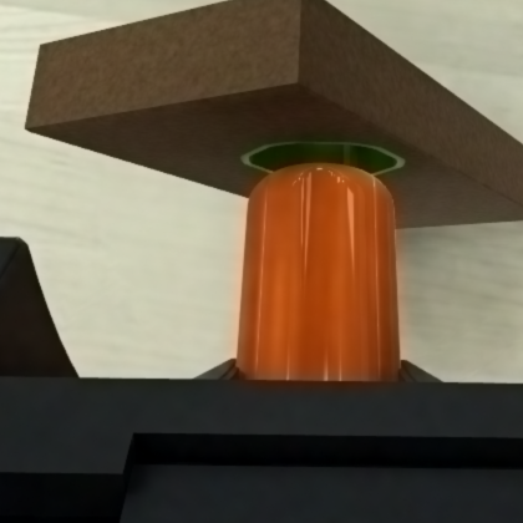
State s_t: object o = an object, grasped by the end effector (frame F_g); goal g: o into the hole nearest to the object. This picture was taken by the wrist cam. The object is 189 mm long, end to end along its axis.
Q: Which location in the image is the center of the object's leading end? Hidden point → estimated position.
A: (321, 181)
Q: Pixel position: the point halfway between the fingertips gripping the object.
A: (312, 379)
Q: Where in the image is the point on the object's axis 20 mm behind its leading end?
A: (319, 282)
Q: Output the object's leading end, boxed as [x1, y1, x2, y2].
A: [260, 156, 382, 203]
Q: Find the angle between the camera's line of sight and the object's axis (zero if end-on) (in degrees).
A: 68
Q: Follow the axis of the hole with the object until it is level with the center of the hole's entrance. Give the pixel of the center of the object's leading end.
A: (322, 138)
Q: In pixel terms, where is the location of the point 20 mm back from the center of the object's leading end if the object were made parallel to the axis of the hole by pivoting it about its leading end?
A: (318, 286)
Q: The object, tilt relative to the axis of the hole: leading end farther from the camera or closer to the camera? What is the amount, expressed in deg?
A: 10 degrees farther
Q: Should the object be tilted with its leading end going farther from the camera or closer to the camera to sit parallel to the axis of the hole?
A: closer
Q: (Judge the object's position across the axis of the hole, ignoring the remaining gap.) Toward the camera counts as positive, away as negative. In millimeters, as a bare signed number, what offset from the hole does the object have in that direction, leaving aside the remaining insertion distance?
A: 20
